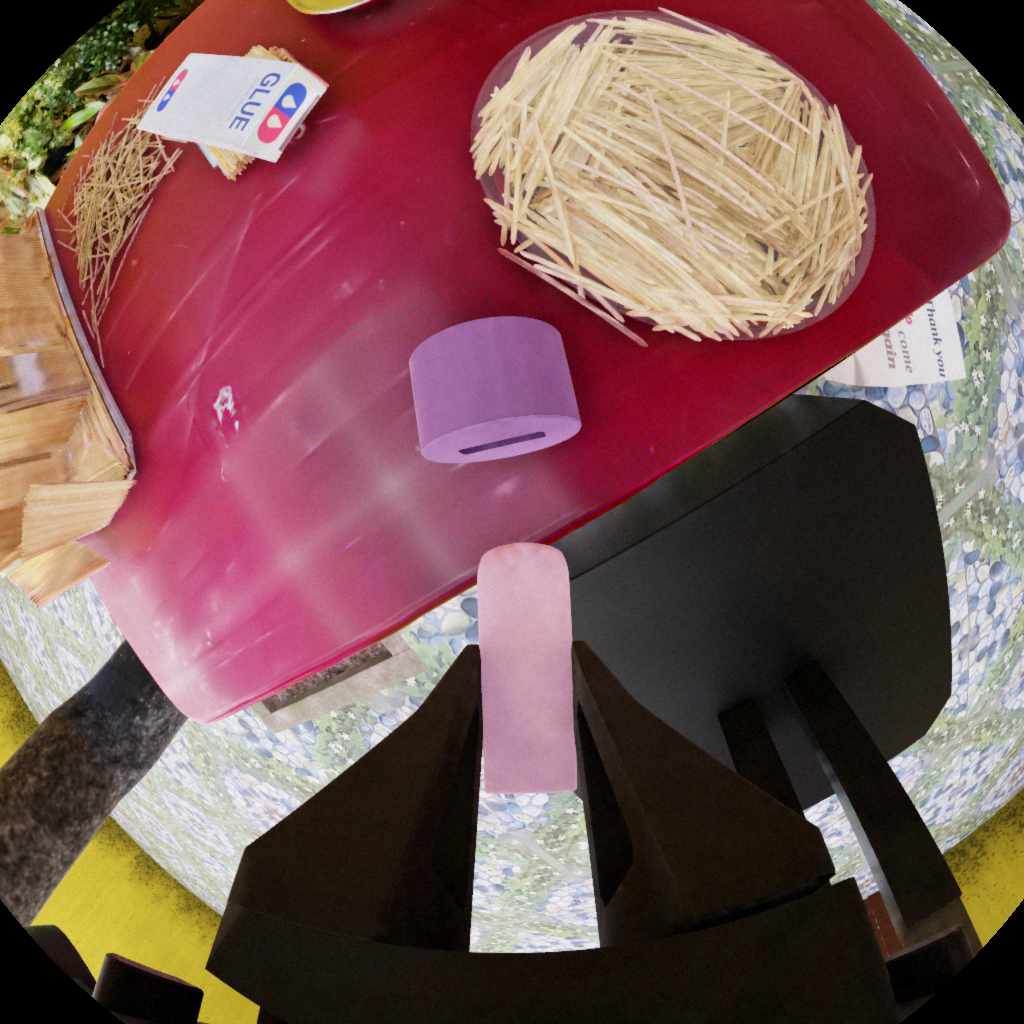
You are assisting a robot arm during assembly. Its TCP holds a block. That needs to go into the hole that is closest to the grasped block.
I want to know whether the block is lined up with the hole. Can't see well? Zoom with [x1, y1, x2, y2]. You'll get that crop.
[250, 320, 870, 940]
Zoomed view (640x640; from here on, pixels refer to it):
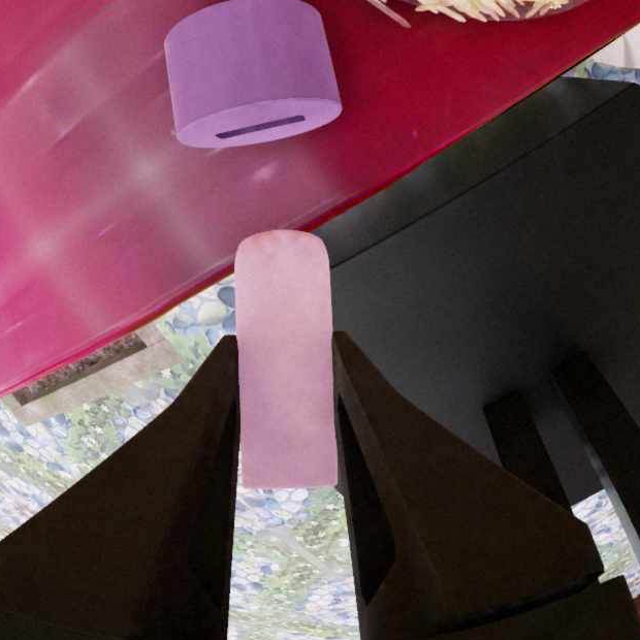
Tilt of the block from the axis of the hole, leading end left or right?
Right
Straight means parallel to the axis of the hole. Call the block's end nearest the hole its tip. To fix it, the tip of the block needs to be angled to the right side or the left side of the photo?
It needs to be angled to the left side.
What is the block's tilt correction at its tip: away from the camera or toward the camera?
The tip needs 12° toward the camera.
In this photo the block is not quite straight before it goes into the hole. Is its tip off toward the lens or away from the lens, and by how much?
Away from the lens, 12°
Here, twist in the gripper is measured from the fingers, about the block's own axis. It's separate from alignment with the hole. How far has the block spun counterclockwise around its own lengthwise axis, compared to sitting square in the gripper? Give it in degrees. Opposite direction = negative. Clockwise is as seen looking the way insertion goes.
1
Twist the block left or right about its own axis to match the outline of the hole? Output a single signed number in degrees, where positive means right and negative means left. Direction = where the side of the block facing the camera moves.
-11
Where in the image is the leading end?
(280, 231)
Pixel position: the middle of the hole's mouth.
(260, 127)
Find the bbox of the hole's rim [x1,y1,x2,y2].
[213, 114, 306, 139]
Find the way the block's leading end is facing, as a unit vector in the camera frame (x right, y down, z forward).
[-0.04, -0.96, 0.27]
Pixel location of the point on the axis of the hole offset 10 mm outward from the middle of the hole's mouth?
(267, 163)
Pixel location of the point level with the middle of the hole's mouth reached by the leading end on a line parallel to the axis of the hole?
(261, 124)
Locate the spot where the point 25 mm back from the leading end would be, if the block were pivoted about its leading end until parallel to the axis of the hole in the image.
(297, 325)
